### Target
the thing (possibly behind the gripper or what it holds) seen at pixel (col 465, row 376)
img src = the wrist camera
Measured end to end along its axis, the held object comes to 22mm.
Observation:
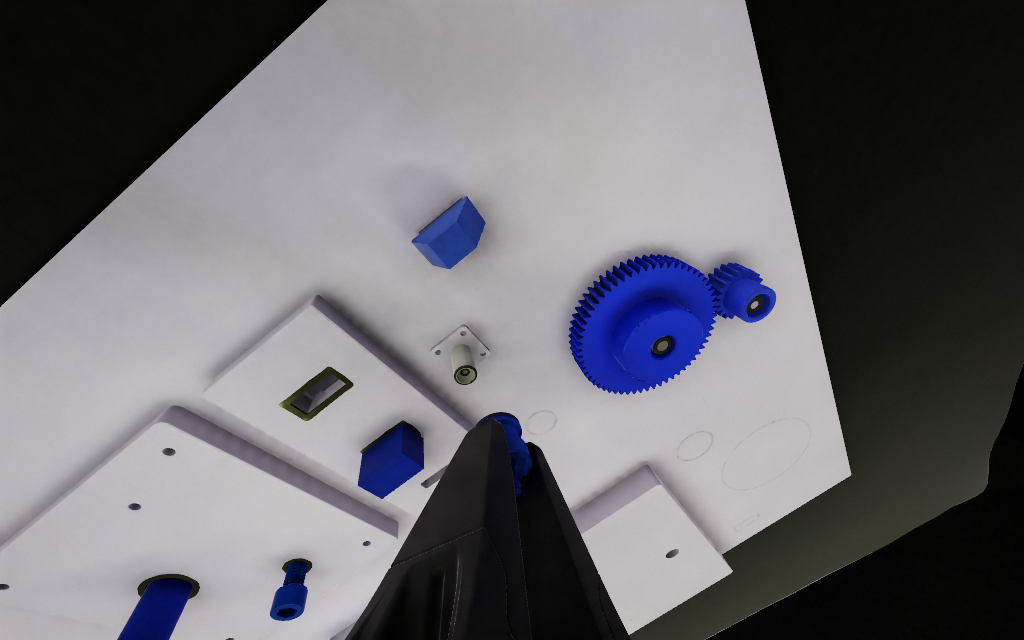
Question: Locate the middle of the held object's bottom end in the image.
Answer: (496, 429)
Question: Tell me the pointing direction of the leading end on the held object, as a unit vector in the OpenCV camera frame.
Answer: [-0.25, -0.46, 0.85]
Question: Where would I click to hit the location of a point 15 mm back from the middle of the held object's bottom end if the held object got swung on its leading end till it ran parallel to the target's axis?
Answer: (507, 469)
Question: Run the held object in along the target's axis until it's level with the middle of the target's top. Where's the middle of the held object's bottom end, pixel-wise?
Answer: (482, 378)
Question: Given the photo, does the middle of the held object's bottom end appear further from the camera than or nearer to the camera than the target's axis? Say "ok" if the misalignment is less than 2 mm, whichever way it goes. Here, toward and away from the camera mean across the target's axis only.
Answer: further
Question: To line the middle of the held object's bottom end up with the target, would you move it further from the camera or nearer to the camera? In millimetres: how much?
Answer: 3.0 mm nearer
